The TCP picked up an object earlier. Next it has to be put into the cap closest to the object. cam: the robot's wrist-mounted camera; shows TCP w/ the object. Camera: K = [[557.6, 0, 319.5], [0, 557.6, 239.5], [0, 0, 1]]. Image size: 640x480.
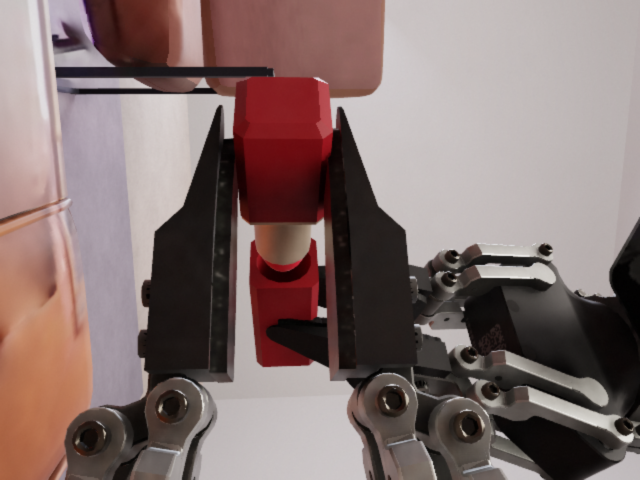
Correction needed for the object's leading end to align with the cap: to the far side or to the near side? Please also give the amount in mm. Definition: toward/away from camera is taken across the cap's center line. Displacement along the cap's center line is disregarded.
far side, 3.6 mm
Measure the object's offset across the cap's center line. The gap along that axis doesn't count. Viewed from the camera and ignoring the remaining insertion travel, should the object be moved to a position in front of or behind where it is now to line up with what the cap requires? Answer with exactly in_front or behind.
behind
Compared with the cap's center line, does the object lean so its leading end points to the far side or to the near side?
far side
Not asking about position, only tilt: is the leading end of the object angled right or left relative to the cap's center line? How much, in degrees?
left, 0.8°
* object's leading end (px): (282, 262)
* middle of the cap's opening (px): (283, 261)
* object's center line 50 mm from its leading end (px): (282, 132)
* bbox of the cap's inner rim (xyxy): [256, 241, 310, 282]
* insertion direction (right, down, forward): [-0.03, 0.68, 0.73]
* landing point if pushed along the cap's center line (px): (283, 270)
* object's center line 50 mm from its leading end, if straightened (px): (279, 120)
